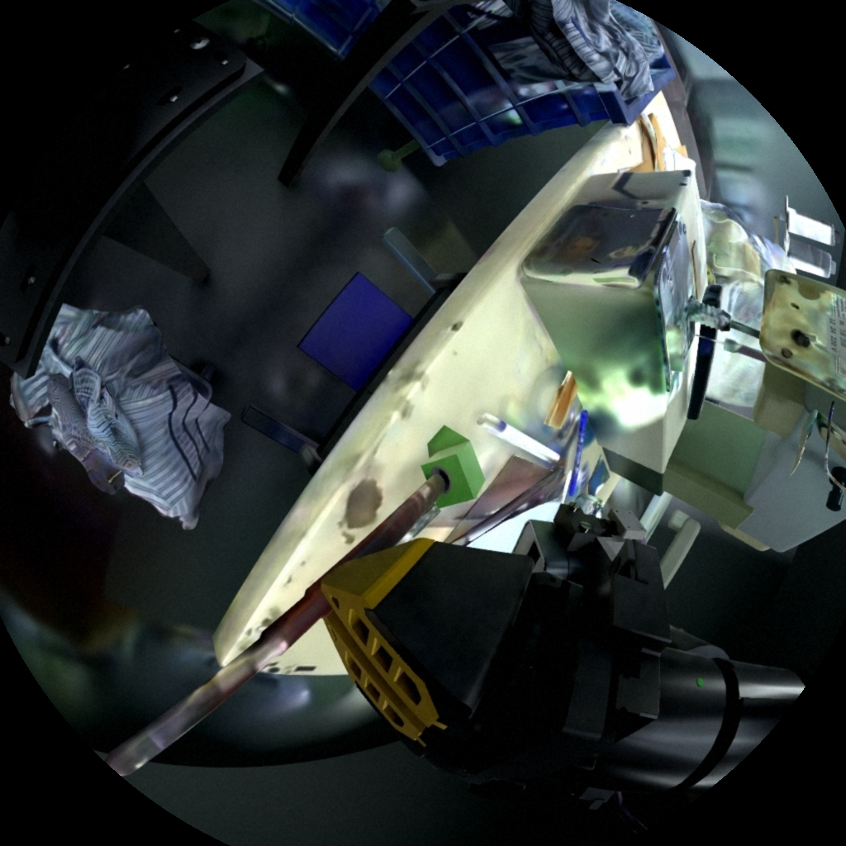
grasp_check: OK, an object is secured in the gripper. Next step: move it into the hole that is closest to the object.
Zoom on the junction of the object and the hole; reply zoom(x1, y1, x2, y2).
zoom(380, 440, 480, 540)
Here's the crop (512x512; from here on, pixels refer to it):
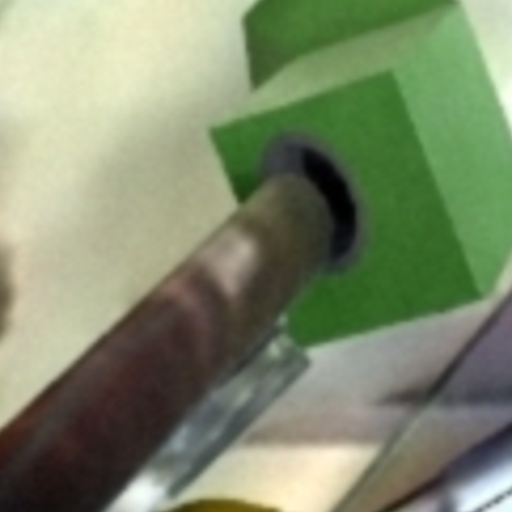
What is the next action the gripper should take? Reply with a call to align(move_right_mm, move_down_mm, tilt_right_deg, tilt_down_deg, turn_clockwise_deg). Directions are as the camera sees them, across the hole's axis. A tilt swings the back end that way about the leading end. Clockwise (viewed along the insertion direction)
align(-0.2, 0.0, 4, -4, 0)
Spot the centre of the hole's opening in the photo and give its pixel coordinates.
(312, 203)
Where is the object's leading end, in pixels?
(308, 209)
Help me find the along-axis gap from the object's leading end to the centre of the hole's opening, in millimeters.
2.2
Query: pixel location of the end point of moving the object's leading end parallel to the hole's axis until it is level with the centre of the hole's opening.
(314, 203)
